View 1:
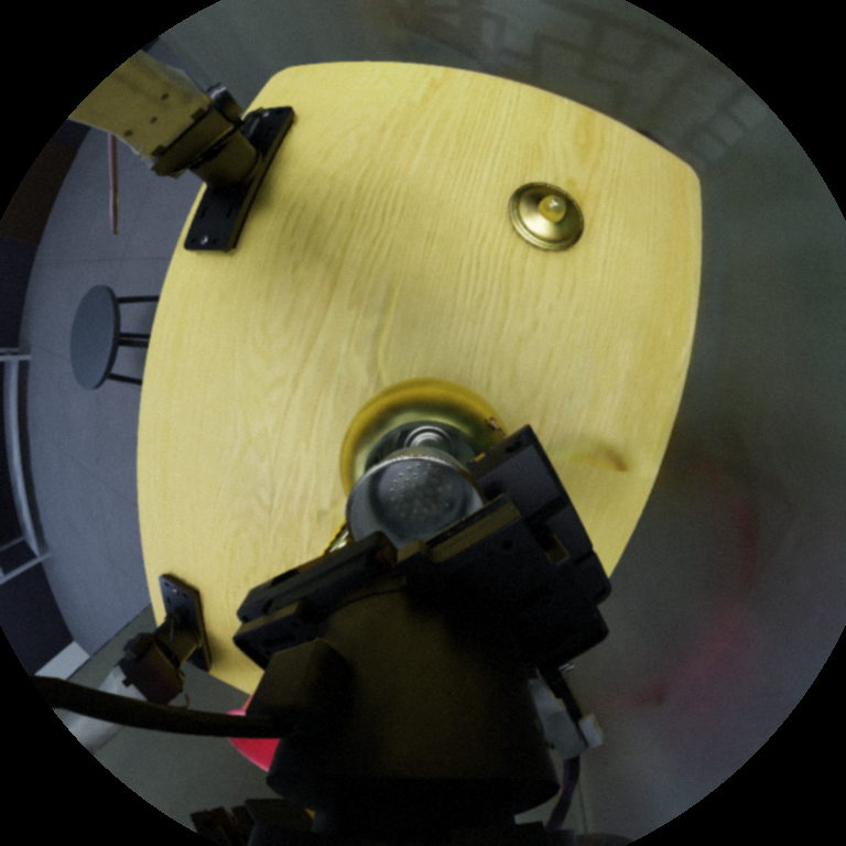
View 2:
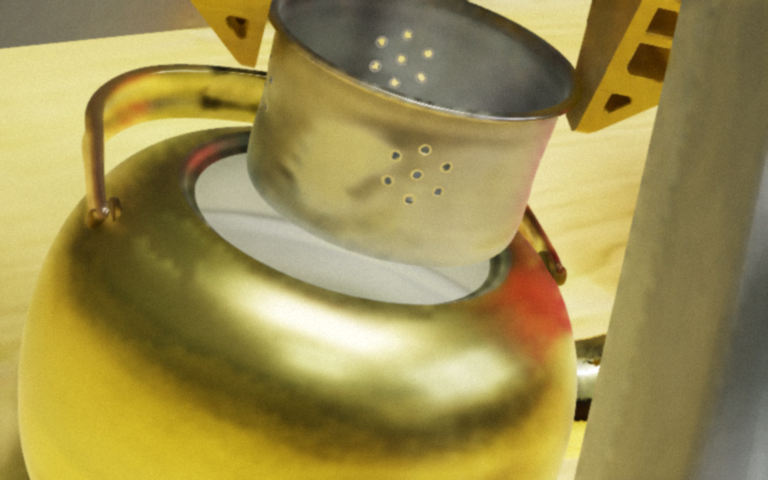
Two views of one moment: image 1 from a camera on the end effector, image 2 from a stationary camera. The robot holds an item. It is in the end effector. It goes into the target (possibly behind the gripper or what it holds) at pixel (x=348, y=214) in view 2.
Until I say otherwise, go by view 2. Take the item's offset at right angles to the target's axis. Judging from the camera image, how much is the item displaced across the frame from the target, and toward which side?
6 mm toward the right

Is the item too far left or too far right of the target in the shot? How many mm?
Right, 6 mm

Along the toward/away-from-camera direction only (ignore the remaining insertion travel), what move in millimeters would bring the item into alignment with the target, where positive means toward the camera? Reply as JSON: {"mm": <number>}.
{"mm": 5}

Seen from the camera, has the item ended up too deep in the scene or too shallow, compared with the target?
Too deep
